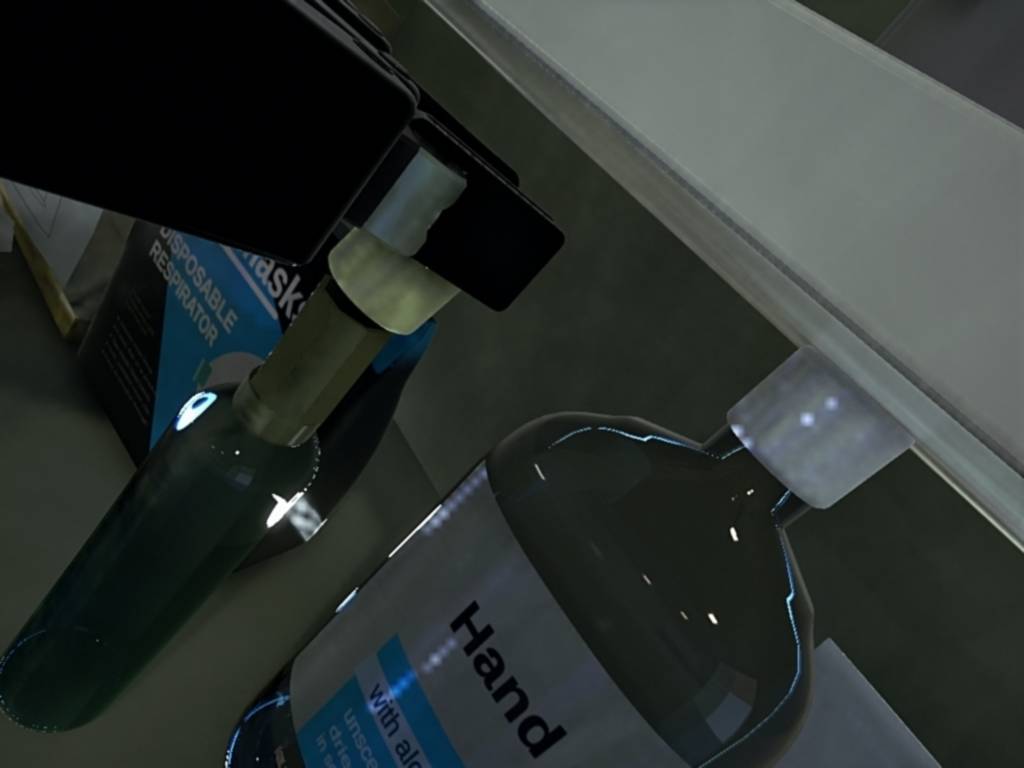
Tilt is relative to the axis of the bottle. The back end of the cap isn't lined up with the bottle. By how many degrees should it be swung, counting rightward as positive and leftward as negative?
-8°
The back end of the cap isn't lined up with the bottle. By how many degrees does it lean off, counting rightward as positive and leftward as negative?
+8°
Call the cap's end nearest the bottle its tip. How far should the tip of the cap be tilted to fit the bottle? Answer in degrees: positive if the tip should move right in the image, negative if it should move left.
+8°
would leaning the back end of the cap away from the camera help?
no
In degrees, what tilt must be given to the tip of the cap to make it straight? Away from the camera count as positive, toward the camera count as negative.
+3°
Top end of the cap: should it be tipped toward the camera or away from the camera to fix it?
toward
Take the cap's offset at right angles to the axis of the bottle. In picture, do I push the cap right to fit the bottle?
No
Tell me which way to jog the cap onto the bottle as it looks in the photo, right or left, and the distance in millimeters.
Left, 0.8 millimeters
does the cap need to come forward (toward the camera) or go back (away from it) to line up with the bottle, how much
back, 1.5 mm
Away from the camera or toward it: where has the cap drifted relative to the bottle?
Toward it
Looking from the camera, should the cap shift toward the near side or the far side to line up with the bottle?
Far side
